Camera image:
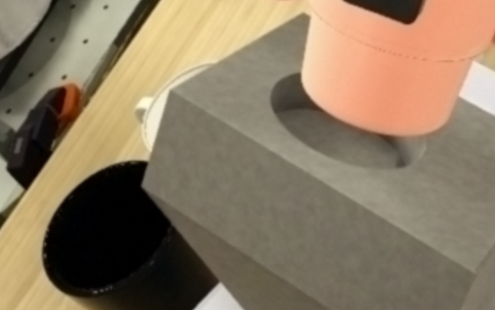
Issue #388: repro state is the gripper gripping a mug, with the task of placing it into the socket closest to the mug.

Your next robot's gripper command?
Tilt the mug's tail end 4° right, pivoting on its leading end. Shift the mug 5.1 mm left. Then push it straight in.
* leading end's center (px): (374, 97)
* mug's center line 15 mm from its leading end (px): (386, 54)
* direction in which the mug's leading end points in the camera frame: [-0.20, 0.89, 0.40]
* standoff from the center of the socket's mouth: 10.3 mm
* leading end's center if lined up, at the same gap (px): (358, 90)
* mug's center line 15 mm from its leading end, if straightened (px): (389, 56)
